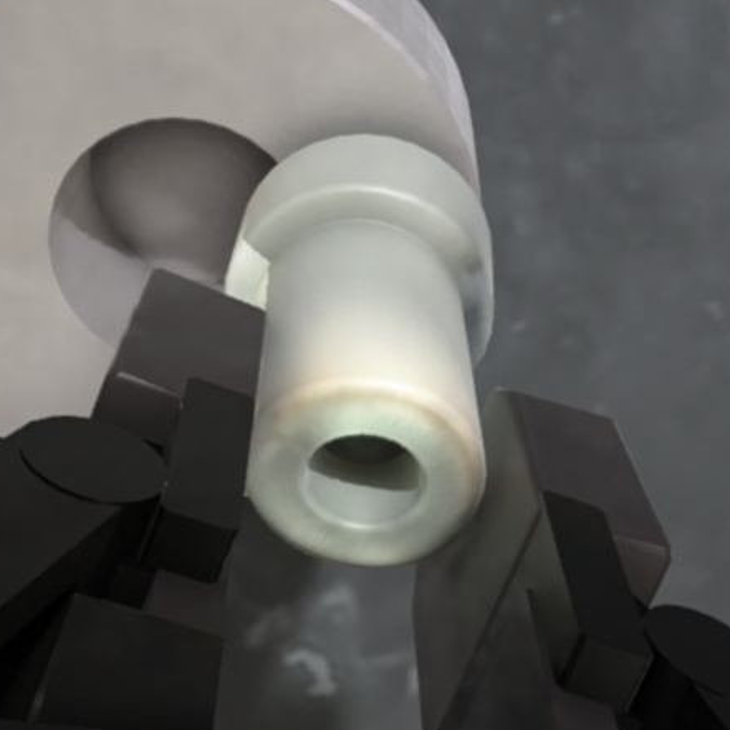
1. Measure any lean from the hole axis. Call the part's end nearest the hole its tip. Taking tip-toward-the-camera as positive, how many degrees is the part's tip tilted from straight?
3 degrees

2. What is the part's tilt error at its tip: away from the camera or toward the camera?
The tip is off by 3° toward the camera.

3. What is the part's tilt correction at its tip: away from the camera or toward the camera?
The tip needs 3° away from the camera.

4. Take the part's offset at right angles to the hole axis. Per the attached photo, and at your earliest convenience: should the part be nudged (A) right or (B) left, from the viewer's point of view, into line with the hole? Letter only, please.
B

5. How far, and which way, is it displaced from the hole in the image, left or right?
15 mm right

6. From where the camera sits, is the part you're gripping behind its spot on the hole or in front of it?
In front

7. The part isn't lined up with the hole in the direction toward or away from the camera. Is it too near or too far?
Too near
